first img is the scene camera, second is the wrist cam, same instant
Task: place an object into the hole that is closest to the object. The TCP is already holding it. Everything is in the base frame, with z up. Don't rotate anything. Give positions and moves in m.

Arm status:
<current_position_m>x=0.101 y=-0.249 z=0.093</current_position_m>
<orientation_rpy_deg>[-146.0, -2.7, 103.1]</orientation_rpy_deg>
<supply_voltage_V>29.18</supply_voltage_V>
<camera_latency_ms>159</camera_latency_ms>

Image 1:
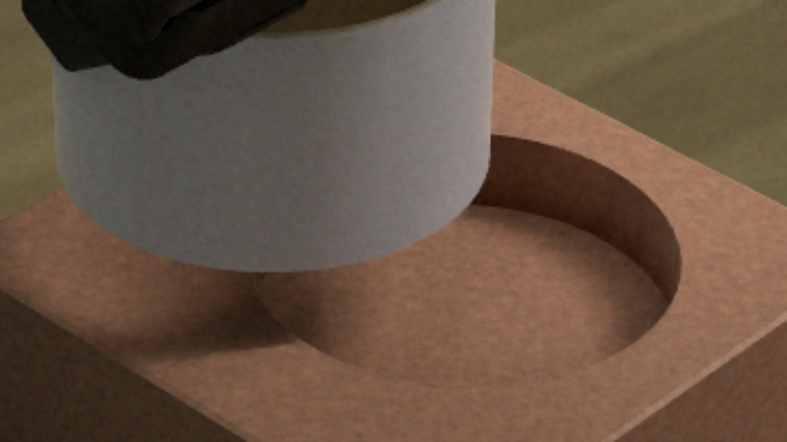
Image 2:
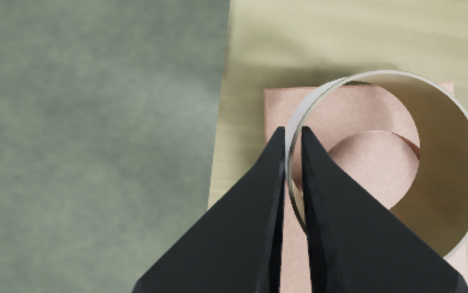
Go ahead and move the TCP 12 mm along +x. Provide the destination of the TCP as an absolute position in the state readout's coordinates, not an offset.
x=0.113 y=-0.249 z=0.093

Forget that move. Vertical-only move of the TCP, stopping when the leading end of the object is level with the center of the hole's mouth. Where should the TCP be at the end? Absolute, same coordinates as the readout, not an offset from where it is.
x=0.101 y=-0.249 z=0.077
